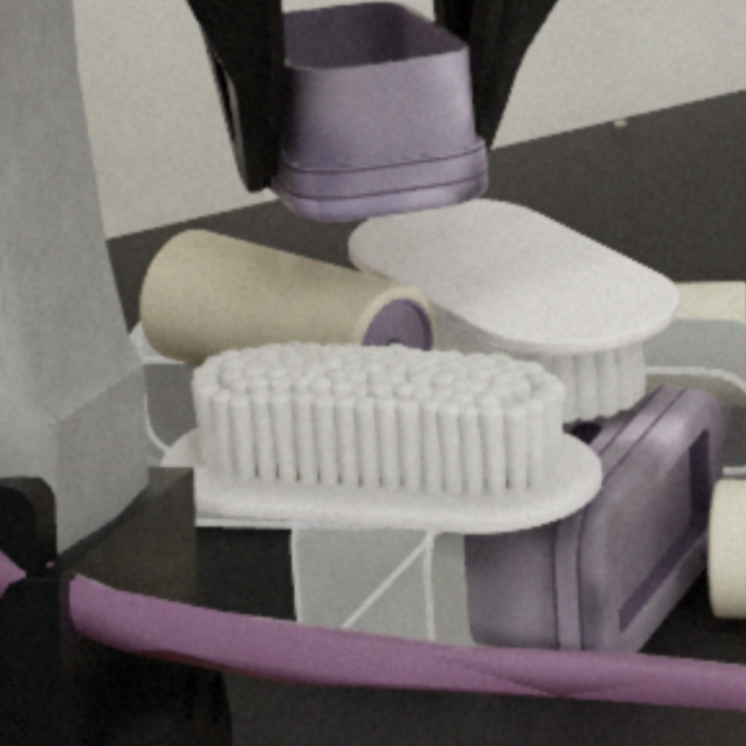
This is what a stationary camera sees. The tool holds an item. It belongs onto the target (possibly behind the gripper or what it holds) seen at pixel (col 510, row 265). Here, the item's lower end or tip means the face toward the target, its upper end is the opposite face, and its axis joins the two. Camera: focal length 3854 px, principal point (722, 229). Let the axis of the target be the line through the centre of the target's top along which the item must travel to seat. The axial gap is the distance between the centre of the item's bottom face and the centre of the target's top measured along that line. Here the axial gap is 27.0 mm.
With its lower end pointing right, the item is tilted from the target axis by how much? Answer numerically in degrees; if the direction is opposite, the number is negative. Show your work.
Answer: Lower end at (363, 180)
30 mm back along its center line: (350, 43)
If it were straight, that would be at (353, 48)
The difference has a component of 3.4 px left
At about 4.73 px/mm, that's 3.4 / 4.73 = 0.7 mm
Its upper end leans asin(0.7 / 30) = 1° that way, so its lower end points right
Answer: 1

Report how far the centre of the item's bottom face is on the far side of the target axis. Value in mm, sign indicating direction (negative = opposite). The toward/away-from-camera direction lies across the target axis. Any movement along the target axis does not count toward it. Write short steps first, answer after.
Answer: Lower end at (363, 180), target at (510, 265)
Gap along the axis ≈ 27.0 mm
Pushed straight on, it lands at (371, 296)
Its miss has a component of 22.1 px toward the camera
Scale that way ≈ 1.76 px/mm
Offset = 22.1 / 1.76 = 12.6 mm
Answer: -12.6

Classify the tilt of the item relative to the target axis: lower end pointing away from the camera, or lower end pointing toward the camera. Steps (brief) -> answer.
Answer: If it were straight, the item would be seen about 69° from end-on
It's seen about 77° from end-on
Its upper end leans 77 - 69 = 8° away from the camera, so its lower end points toward the camera
Answer: Toward

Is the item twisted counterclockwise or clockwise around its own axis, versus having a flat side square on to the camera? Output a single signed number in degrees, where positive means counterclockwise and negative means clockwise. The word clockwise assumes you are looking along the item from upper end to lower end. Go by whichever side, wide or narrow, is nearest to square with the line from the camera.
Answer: 12
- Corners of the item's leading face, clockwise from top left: (234, 160), (414, 135), (500, 202), (306, 229)
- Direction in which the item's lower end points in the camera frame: [0.07, 0.97, 0.24]
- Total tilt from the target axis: 8 deg
